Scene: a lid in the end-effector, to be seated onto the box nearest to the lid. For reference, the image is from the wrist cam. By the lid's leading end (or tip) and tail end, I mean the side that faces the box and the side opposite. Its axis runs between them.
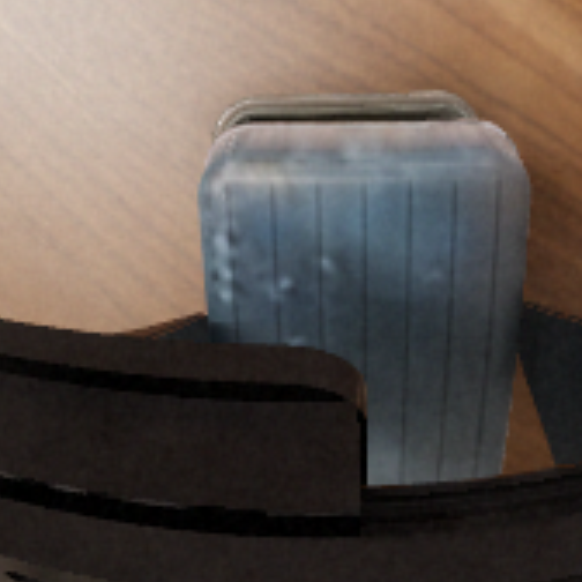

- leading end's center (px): [363, 332]
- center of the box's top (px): [355, 301]
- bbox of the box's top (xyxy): [218, 100, 478, 467]
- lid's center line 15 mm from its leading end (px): [364, 363]

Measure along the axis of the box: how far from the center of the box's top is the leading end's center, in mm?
Can't tell exactly at this size: about 8 to 28 mm. A closer look would settle it.
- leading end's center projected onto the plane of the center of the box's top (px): [357, 314]
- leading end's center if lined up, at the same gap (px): [360, 318]

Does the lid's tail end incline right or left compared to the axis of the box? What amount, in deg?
8 degrees left

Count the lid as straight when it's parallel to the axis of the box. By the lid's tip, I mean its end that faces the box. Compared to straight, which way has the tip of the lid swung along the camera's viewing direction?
Toward the camera

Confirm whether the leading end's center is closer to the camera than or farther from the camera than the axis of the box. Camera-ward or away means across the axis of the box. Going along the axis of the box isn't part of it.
farther

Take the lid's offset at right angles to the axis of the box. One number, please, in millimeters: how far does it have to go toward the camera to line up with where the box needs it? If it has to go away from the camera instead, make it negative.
+4.3 mm
